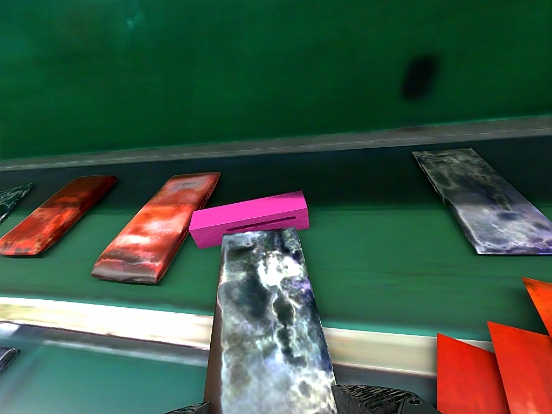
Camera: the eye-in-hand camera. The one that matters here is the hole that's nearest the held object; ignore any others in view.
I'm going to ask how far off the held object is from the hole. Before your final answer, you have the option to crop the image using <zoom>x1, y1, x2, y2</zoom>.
<zoom>110, 134, 390, 414</zoom>
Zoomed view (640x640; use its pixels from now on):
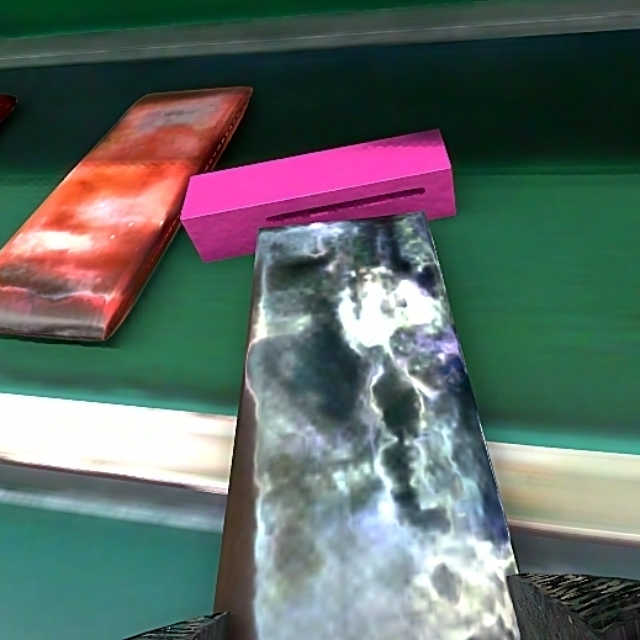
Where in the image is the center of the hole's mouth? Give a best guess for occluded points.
(345, 206)
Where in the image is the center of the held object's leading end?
(342, 220)
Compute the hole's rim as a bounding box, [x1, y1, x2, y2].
[265, 188, 425, 223]
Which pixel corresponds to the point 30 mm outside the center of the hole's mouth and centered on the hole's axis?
(348, 251)
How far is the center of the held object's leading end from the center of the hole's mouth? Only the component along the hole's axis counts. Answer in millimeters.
11.6 mm
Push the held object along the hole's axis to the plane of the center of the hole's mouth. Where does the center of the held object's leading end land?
(341, 203)
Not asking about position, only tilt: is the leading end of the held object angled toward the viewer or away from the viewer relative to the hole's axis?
away
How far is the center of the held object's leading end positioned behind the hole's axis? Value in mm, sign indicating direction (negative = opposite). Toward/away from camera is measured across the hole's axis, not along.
-1.9
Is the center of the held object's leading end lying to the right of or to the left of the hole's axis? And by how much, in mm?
1.9 mm left
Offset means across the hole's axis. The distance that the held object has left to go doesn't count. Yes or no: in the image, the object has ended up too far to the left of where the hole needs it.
Yes
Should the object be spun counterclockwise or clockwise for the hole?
Counterclockwise
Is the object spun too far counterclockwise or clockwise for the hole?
Clockwise
